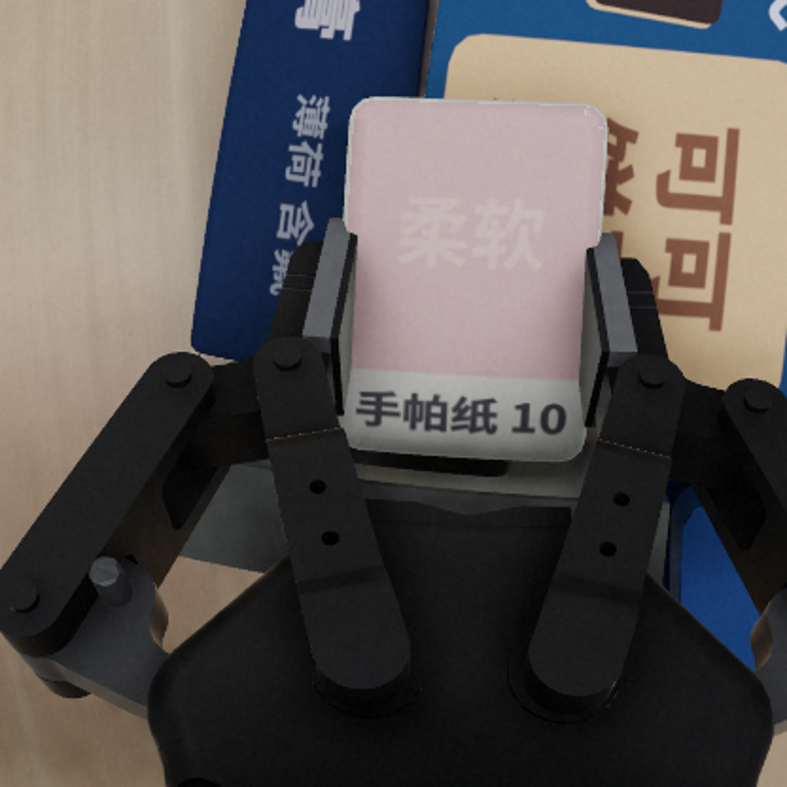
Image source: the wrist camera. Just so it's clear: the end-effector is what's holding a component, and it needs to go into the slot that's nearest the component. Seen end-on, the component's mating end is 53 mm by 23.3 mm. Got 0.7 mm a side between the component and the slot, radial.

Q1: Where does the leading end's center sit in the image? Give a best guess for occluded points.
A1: (457,450)
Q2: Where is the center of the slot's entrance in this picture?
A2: (388,453)
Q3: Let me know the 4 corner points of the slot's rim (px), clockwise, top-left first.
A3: (254,449), (289,428), (513,452), (507,478)
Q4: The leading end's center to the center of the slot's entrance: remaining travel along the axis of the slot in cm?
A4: 0.28 cm
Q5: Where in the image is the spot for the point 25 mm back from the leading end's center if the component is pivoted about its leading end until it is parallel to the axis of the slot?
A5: (464,338)
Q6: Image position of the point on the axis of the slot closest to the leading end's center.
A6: (388,441)
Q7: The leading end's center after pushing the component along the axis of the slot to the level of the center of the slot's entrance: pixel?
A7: (456,462)
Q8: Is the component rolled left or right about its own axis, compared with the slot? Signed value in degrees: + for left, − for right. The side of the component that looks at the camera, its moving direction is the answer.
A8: -7
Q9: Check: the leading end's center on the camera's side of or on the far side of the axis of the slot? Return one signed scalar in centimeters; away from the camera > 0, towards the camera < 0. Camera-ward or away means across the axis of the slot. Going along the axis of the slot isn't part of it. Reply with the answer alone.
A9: -0.45
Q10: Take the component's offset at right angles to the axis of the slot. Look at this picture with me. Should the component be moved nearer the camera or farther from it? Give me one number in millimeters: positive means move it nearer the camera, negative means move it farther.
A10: -4.5 mm
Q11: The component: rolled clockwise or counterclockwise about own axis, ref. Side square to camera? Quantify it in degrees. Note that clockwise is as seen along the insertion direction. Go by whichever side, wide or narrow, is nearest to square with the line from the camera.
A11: 1° counterclockwise
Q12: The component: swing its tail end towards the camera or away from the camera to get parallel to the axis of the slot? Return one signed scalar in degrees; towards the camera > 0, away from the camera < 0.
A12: +1
